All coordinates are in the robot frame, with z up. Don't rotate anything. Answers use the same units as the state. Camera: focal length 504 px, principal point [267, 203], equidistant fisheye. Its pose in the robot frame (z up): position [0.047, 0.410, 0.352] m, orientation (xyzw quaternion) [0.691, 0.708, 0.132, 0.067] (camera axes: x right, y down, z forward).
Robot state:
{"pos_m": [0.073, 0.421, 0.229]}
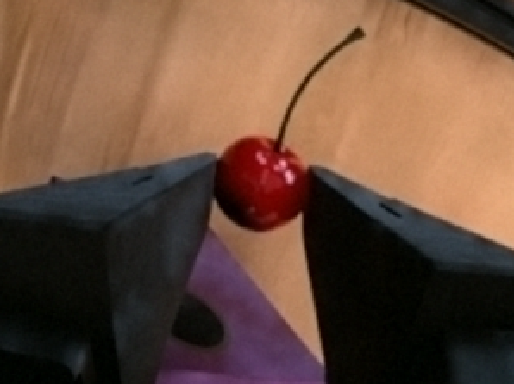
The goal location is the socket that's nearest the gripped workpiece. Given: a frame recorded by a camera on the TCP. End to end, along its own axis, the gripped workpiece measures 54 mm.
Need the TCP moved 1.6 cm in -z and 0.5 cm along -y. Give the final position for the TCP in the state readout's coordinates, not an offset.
[0.073, 0.416, 0.213]
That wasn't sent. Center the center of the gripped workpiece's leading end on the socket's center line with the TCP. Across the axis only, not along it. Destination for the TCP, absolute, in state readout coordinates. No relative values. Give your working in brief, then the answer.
Now at [0.073, 0.421, 0.229]
Move by [0.000, 0.000, -0.002]
x: 0.073 + 0.000 = 0.073
y: 0.421 + 0.000 = 0.421
z: 0.229 - 0.002 = 0.227
Answer: [0.073, 0.421, 0.227]
